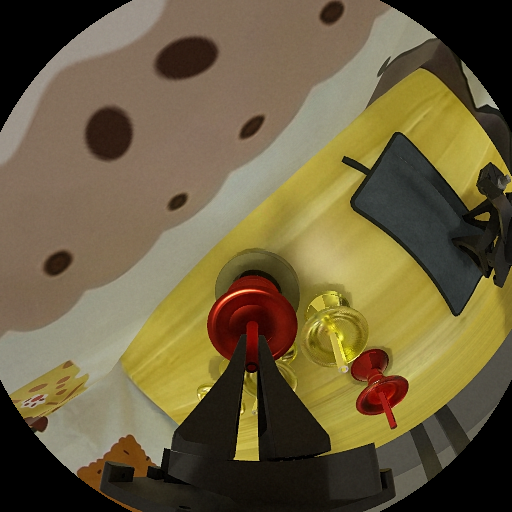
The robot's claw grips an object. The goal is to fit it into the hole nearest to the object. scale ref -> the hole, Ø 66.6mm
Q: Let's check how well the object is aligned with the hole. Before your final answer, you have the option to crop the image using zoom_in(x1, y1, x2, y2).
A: zoom_in(110, 190, 330, 410)
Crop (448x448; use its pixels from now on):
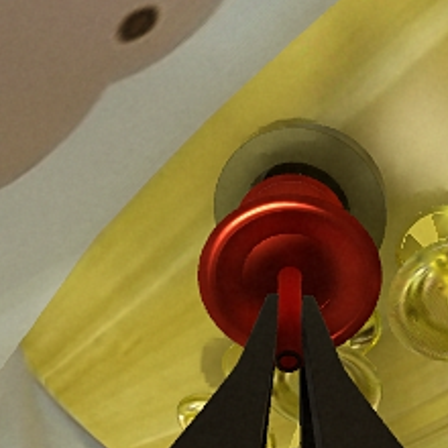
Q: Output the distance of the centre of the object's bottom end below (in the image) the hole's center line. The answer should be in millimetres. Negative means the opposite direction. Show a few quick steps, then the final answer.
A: Leading end at (290, 229), hole at (295, 216)
Gap along the axis ≈ 12.5 mm
Pushed straight in, it lands at (296, 222)
Its miss has a component of 5.7 px down in the image
Scale that way ≈ 1.58 px/mm
Offset = 5.7 / 1.58 = 3.6 mm
=> 3.6
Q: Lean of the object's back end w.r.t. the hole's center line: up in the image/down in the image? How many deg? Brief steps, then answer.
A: Leading end at (290, 229)
50 mm back along its center line: (290, 261)
If it were straight, that would be at (263, 262)
The difference has a component of 2.5 px up in the image
At about 2.0 px/mm, that's 2.5 / 2.0 = 1.2 mm
Its back end leans asin(1.2 / 50) = 1° that way, so its leading end points down in the image
=> up, 1°
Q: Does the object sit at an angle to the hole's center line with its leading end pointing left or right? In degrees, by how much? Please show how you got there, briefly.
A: Leading end at (290, 229)
50 mm back along its center line: (290, 261)
If it were straight, that would be at (263, 262)
The difference has a component of 26.1 px right
At about 2.13 px/mm, that's 26.1 / 2.13 = 12.3 mm
Its back end leans asin(12.3 / 50) = 14° that way, so its leading end points left
=> left, 14°
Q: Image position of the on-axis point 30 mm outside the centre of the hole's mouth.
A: (281, 232)
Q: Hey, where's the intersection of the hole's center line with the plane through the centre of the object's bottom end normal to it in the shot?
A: (290, 223)
